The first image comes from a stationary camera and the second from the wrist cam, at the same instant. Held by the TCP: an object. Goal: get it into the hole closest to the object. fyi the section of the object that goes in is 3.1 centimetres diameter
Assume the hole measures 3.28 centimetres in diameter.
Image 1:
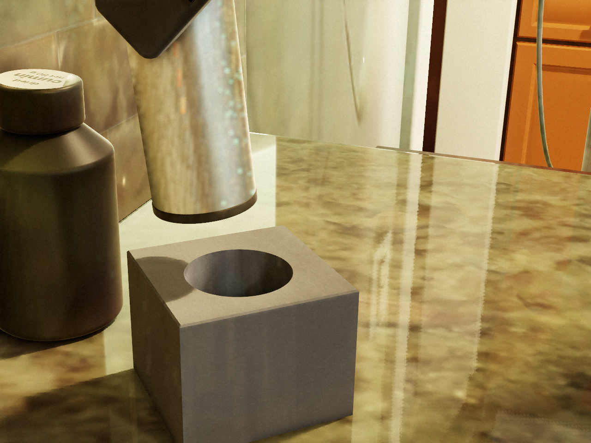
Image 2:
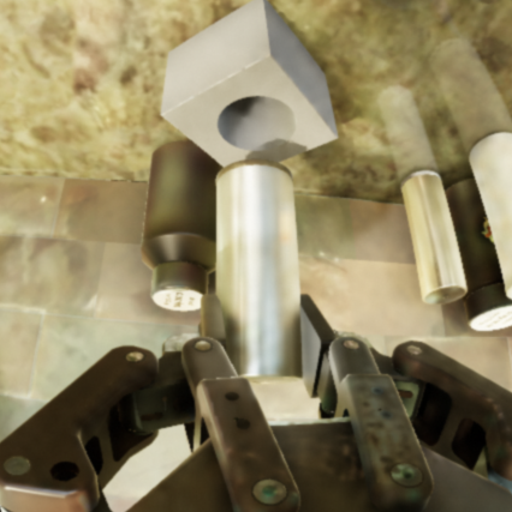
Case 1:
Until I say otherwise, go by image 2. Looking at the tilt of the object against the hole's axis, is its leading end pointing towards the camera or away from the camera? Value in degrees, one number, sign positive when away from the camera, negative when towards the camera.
-7
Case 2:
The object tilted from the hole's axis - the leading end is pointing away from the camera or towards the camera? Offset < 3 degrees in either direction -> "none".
Towards
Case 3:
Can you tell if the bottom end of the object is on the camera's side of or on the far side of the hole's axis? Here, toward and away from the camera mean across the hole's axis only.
Far side
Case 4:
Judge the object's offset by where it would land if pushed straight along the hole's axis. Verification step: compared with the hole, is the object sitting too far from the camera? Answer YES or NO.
YES
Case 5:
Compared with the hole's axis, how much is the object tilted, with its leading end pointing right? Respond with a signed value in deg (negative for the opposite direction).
-1
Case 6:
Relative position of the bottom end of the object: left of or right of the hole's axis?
Left
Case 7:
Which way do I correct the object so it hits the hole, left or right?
right
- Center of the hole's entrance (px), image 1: (238, 271)
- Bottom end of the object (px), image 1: (205, 203)
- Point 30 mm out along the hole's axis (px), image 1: (238, 178)
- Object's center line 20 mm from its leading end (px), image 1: (196, 139)
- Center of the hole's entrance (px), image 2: (257, 125)
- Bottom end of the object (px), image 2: (254, 179)
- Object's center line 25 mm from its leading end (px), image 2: (256, 235)
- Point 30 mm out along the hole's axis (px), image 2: (260, 182)
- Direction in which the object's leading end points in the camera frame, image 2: [0.03, -0.93, 0.36]
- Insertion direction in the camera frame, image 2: [0.06, -0.89, 0.46]
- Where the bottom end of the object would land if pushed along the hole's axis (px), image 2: (252, 141)
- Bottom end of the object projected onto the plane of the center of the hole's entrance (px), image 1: (206, 266)
